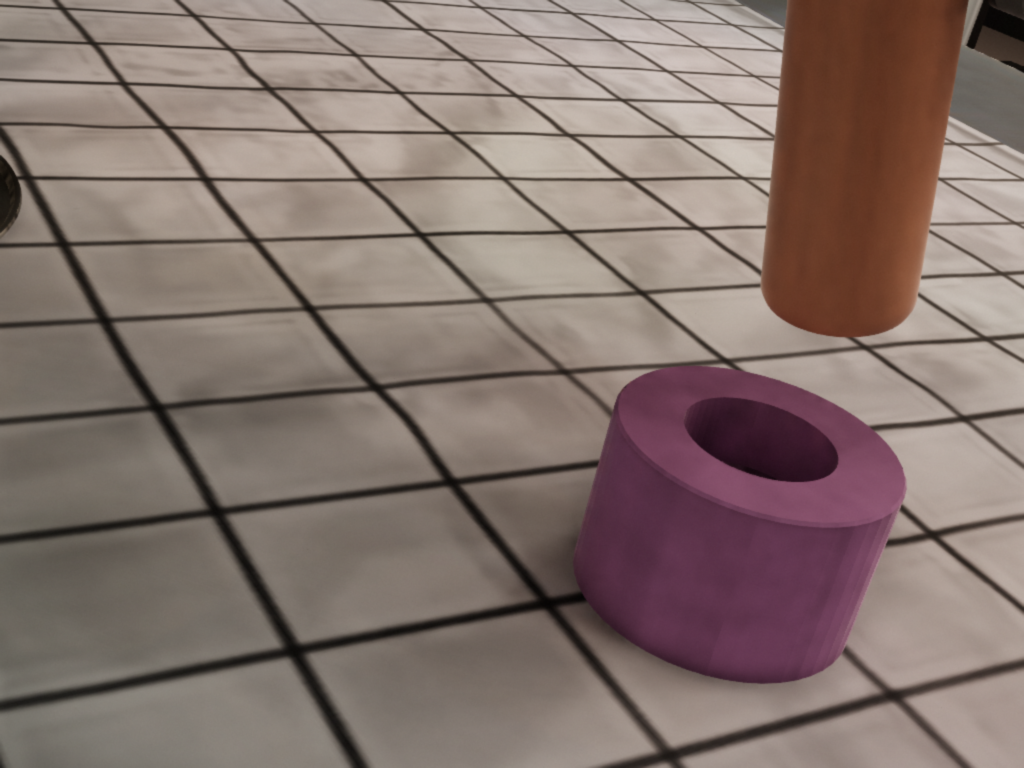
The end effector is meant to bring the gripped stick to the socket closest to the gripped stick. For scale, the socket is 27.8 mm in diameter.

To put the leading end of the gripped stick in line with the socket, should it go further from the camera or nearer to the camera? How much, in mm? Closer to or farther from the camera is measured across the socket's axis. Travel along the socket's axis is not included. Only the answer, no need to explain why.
7.3 mm nearer
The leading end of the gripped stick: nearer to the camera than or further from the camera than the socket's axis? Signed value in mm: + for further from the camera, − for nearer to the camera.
7.3
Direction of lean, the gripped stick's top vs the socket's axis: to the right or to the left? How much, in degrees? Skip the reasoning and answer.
9° left
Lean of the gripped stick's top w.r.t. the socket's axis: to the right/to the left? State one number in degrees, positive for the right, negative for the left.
-9
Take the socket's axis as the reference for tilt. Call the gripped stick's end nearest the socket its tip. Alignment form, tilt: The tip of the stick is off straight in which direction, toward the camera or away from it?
The tip is off straight by 12° away from the camera.
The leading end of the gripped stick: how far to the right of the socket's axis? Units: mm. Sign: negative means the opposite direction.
4.6
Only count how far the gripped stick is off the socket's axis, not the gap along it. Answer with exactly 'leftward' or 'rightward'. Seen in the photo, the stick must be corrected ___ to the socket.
leftward
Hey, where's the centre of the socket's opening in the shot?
[760, 437]
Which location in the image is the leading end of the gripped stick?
[836, 299]
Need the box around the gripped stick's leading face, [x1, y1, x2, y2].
[761, 260, 913, 341]
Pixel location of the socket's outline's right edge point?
[838, 463]
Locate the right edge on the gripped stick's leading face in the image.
[913, 312]
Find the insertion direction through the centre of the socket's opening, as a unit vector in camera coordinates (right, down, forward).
[-0.20, 0.87, 0.46]
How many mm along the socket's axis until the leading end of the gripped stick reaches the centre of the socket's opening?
25.9 mm
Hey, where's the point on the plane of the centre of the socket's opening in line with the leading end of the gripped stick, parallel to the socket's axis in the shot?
[792, 428]
